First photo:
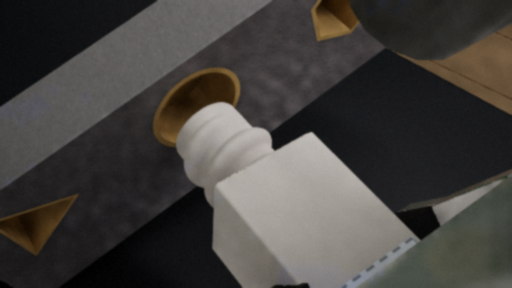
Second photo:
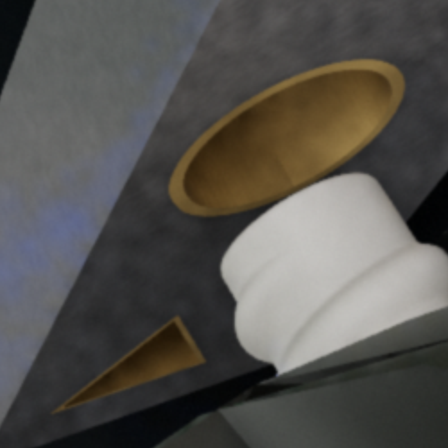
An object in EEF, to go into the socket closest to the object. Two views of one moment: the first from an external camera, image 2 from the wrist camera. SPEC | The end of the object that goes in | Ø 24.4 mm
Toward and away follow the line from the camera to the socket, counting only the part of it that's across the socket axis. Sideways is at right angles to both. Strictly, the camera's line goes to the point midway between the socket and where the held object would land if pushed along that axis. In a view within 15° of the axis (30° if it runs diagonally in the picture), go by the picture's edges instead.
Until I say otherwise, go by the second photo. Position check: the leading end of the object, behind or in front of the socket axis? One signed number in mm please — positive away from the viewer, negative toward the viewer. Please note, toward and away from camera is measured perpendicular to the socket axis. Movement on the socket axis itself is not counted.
0

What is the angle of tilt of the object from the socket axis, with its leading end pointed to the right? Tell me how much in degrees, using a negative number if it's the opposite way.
-3

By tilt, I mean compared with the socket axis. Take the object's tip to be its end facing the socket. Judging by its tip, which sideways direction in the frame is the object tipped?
Left

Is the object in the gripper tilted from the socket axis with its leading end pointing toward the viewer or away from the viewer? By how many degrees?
0°

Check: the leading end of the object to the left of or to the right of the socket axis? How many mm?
Left, 4 mm

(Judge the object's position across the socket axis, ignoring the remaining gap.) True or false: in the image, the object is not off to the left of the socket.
False
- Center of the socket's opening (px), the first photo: (198, 108)
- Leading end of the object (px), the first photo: (205, 129)
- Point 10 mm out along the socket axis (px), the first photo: (216, 130)
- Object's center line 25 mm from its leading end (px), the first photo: (259, 190)
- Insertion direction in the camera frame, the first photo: [-0.57, -0.65, 0.51]
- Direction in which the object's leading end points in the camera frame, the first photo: [-0.60, -0.65, 0.47]
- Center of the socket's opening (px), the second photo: (289, 141)
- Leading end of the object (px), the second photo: (299, 226)
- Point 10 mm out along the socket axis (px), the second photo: (330, 214)
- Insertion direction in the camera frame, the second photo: [-0.49, -0.80, 0.34]
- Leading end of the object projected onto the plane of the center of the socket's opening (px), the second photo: (261, 158)
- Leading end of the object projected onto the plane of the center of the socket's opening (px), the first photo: (188, 108)

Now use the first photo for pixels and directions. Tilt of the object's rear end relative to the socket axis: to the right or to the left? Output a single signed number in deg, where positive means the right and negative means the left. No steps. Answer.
+2

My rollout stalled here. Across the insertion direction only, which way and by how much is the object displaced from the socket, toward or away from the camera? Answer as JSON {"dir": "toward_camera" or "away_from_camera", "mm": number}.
{"dir": "toward_camera", "mm": 3}

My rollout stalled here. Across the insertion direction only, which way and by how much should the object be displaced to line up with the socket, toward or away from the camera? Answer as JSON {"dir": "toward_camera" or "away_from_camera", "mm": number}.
{"dir": "away_from_camera", "mm": 3}
